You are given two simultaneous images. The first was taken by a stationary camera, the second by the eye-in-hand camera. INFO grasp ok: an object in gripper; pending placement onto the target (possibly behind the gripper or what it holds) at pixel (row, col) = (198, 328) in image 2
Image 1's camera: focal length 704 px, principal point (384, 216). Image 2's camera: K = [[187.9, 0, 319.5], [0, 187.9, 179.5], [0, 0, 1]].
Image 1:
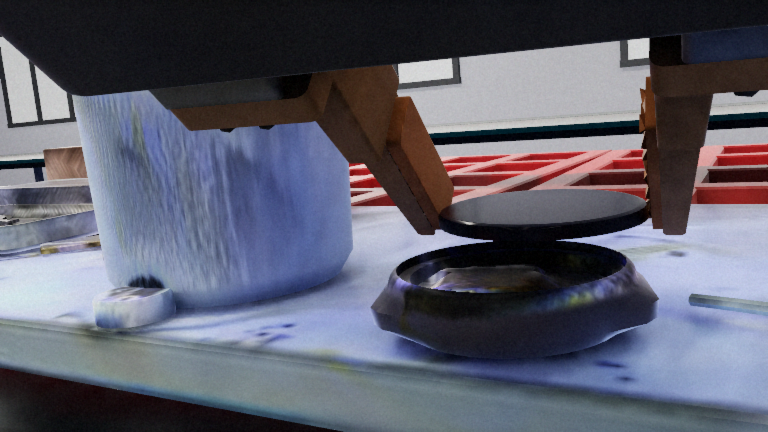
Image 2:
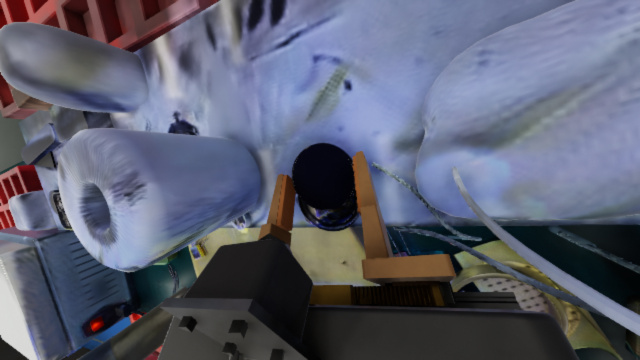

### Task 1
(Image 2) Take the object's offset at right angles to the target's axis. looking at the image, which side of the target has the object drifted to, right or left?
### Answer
left
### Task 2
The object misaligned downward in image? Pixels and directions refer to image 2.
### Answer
No
